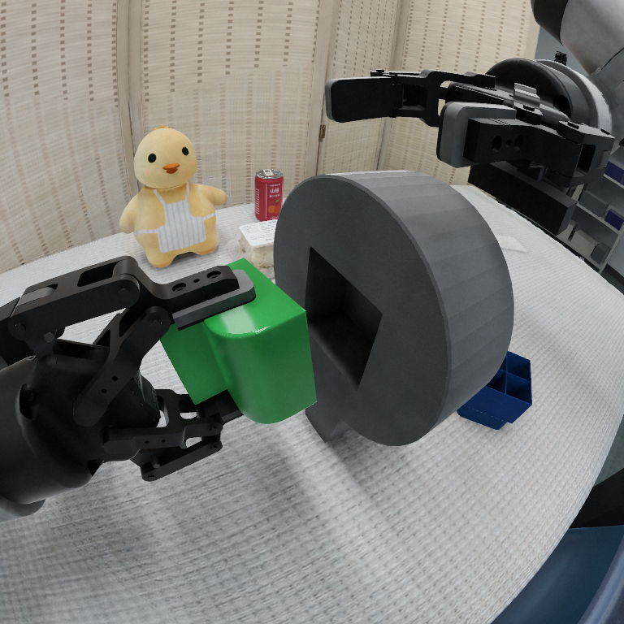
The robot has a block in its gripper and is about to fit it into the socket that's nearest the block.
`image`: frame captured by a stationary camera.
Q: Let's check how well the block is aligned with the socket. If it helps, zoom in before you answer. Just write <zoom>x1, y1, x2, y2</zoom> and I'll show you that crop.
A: <zoom>110, 100, 420, 410</zoom>
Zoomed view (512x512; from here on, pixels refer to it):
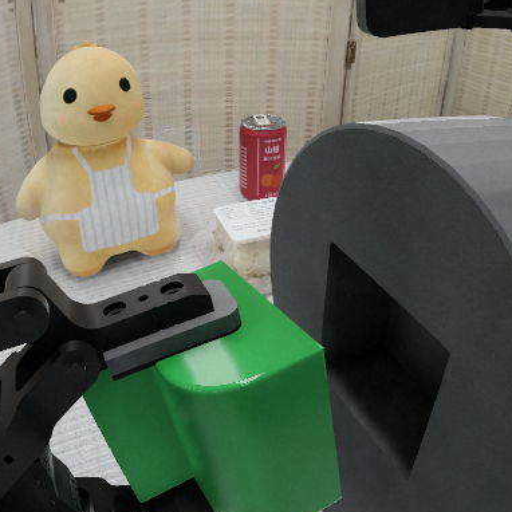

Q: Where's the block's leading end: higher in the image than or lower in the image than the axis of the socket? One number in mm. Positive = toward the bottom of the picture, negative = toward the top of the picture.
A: -6.1

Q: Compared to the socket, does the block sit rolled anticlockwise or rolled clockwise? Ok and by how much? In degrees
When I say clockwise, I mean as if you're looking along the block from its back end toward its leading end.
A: anticlockwise, 9 degrees

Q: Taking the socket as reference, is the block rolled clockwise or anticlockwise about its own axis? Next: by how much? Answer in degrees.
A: anticlockwise, 9 degrees

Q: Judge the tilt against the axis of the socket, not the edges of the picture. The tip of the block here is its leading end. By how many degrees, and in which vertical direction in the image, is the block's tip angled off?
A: 6° up

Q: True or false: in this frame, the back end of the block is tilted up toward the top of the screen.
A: False

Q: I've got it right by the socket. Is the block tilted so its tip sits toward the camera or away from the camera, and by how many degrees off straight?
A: Tip toward the camera, 2°

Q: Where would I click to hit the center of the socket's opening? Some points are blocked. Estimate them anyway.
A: (370, 363)

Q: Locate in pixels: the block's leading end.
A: (279, 378)

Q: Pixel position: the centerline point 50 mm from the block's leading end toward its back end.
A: (138, 447)

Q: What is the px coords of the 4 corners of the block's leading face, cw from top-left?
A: (219, 258), (323, 346), (342, 499), (252, 397)

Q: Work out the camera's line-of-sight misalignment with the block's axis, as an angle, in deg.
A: 73 degrees

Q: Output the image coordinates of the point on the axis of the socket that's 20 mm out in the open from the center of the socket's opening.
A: (321, 382)

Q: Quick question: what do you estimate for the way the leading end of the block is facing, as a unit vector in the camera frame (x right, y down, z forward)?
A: [0.82, -0.40, 0.41]

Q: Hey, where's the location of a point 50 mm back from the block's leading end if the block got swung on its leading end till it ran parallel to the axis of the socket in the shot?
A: (131, 431)

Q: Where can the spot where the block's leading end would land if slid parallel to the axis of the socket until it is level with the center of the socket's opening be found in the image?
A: (364, 347)
